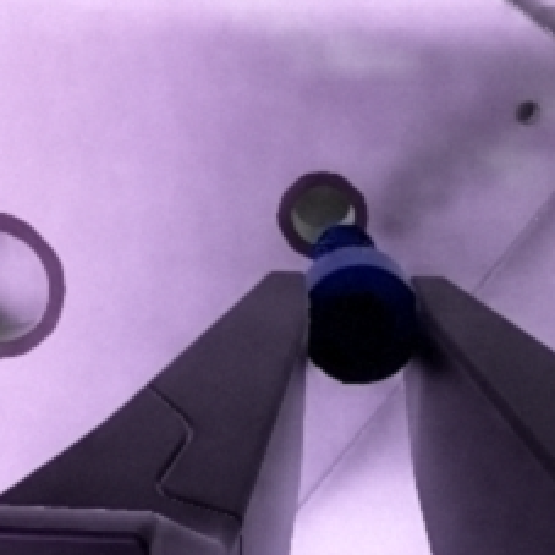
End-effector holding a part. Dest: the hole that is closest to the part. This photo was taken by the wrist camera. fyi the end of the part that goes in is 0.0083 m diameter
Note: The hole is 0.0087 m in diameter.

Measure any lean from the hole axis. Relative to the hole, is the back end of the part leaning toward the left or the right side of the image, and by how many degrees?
Toward the right side, 2 degrees
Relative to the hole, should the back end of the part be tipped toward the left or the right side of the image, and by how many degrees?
Toward the left side, 2 degrees
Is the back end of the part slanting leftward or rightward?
It slants rightward.
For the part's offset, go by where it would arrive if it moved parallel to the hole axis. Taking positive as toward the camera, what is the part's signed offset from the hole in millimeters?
-3.2 mm
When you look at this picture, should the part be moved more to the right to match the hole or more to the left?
left
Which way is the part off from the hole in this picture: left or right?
right
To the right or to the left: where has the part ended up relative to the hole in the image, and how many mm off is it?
To the right, 2.5 mm
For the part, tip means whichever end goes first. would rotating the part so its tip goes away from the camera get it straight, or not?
no
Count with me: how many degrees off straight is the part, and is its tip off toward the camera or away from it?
2 degrees, away from the camera.
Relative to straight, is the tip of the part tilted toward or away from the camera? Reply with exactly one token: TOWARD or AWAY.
AWAY
